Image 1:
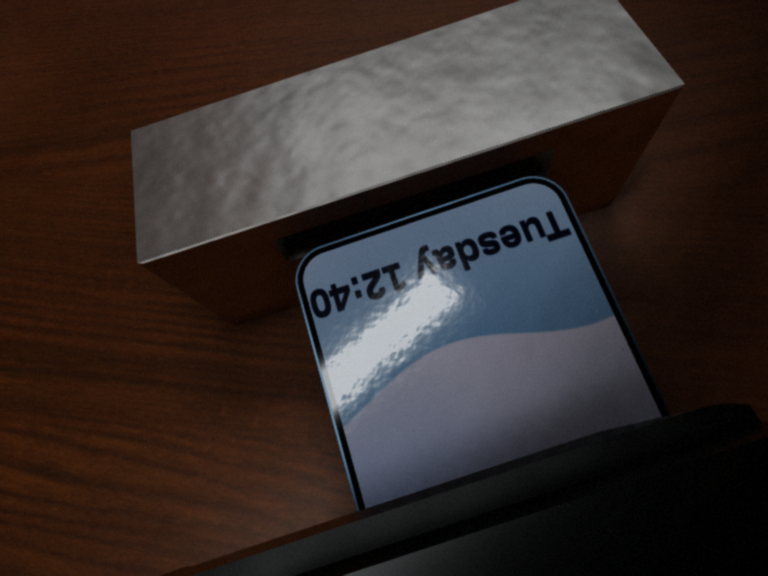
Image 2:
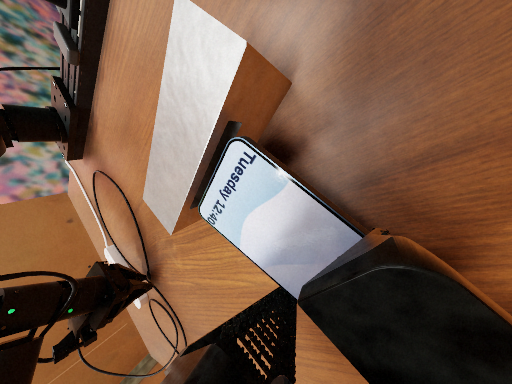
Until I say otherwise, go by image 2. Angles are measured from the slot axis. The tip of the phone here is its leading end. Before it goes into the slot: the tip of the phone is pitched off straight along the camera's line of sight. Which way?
Toward the lens
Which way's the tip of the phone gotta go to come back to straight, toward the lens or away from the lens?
Away
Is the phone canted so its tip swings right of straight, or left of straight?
Left
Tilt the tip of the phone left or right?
Right
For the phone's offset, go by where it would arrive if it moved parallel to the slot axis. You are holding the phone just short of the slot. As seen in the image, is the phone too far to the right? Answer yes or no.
No
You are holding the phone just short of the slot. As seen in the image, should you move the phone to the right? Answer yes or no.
Yes
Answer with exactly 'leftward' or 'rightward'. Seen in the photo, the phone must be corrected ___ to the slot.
rightward
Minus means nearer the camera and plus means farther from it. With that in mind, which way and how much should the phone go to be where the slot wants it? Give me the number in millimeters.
+2 mm
